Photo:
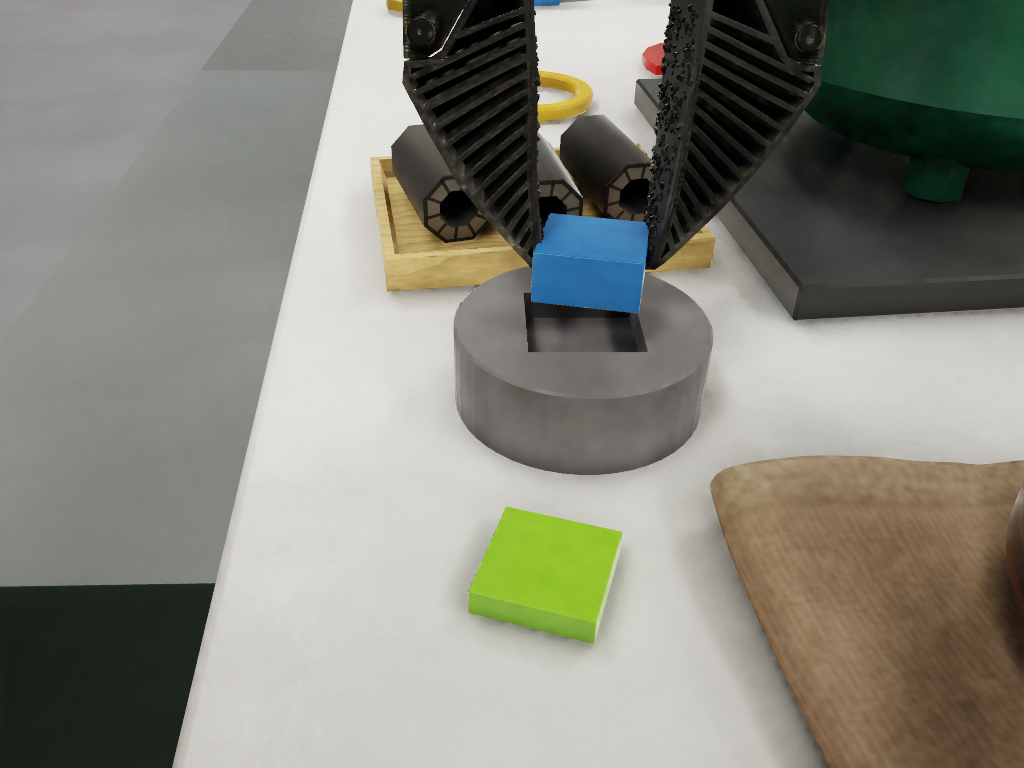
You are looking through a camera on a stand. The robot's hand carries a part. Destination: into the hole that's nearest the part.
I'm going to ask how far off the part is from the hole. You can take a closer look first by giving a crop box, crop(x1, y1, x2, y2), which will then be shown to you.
crop(450, 190, 680, 420)
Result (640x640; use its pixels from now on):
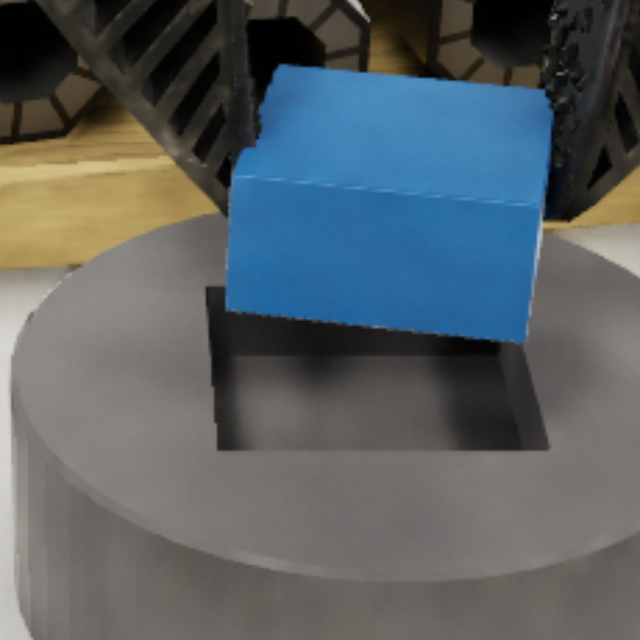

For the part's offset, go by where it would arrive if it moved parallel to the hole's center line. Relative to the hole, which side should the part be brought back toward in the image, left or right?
Left

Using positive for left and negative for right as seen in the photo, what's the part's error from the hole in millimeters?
-1.2 mm

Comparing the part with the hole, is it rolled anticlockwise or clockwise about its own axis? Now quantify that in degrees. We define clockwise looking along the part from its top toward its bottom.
12° clockwise

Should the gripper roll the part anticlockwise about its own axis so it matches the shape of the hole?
yes

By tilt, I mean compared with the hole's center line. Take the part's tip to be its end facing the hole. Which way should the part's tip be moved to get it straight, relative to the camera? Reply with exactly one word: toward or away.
away

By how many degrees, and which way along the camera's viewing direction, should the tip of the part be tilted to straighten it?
3° away from the camera
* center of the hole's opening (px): (369, 364)
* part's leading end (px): (390, 264)
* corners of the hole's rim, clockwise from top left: (204, 285), (505, 285), (551, 450), (217, 451)
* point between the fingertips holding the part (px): (399, 221)
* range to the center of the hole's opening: 21.5 cm
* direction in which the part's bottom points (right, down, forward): [-0.03, 0.85, 0.53]
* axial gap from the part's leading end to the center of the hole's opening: 9.1 mm
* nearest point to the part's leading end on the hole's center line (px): (376, 270)
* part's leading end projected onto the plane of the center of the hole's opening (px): (383, 358)
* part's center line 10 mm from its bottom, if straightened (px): (398, 155)
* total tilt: 3°
